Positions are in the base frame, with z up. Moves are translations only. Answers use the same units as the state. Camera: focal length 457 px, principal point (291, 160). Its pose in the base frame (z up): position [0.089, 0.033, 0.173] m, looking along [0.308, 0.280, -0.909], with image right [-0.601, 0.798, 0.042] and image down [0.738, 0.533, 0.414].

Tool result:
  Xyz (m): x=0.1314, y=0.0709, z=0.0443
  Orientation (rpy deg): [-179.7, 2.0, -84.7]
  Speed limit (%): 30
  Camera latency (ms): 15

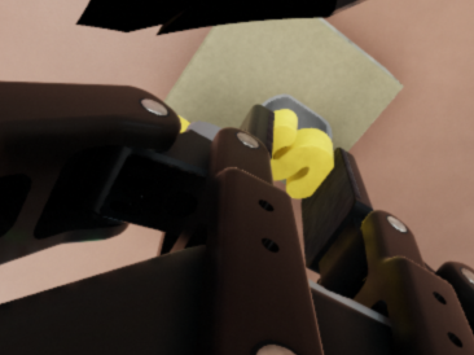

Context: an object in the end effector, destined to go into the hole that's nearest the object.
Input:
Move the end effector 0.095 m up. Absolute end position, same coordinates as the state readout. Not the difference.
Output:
x=0.1314, y=0.0709, z=0.1393
